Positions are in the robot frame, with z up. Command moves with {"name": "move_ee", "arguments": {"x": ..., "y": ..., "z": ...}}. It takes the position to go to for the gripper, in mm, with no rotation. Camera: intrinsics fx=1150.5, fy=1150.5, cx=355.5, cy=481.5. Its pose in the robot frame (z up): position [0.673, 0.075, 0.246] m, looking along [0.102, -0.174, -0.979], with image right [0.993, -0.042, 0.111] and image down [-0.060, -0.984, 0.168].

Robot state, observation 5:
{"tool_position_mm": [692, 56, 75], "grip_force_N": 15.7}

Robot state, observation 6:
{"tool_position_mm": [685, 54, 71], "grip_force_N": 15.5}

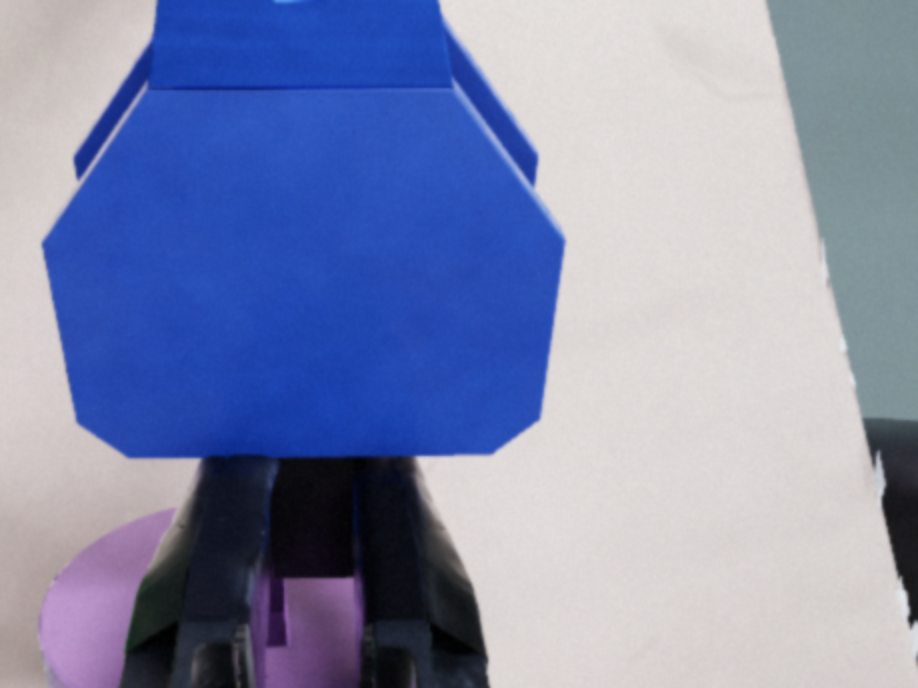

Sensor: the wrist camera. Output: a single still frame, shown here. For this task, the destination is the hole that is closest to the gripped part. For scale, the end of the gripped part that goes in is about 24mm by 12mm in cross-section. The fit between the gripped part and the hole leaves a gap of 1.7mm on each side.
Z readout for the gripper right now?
71
